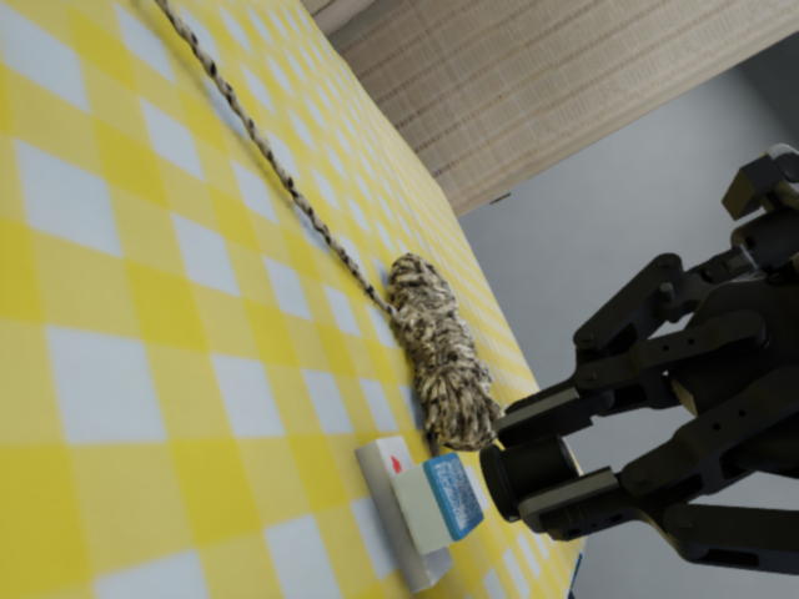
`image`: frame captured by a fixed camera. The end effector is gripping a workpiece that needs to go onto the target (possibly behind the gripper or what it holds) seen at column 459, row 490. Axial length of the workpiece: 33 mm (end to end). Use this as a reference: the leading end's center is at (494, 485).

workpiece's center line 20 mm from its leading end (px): (539, 468)
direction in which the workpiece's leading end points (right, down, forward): [-0.88, 0.42, 0.23]
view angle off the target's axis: 73°
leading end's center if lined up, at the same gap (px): (488, 478)
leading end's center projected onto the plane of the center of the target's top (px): (465, 497)
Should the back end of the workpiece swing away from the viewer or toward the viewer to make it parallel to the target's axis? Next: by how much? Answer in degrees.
1° toward
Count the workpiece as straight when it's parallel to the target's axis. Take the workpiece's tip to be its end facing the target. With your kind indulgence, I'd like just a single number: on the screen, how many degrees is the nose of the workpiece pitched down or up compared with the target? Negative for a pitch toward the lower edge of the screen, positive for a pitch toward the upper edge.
+2°
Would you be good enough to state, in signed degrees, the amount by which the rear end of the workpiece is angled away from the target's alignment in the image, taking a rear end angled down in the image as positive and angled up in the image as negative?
+2°
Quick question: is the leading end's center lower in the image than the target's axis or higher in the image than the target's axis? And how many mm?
3 mm lower
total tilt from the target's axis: 2°
